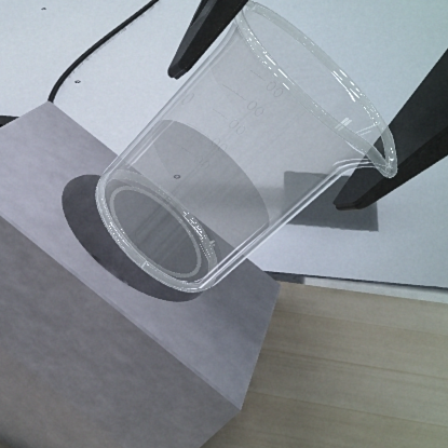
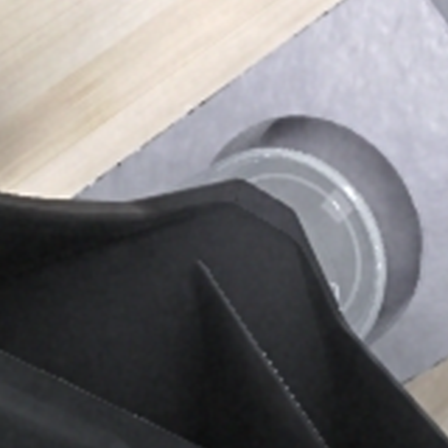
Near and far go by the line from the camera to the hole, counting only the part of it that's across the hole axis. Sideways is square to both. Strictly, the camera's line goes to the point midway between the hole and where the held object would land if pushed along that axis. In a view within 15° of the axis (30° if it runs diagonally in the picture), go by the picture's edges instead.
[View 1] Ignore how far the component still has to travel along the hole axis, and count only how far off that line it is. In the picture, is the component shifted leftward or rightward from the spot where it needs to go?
It's shifted rightward.
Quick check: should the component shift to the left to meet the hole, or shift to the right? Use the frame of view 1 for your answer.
It should shift to the left.
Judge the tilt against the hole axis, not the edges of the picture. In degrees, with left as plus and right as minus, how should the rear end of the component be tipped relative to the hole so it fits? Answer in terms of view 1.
+6°
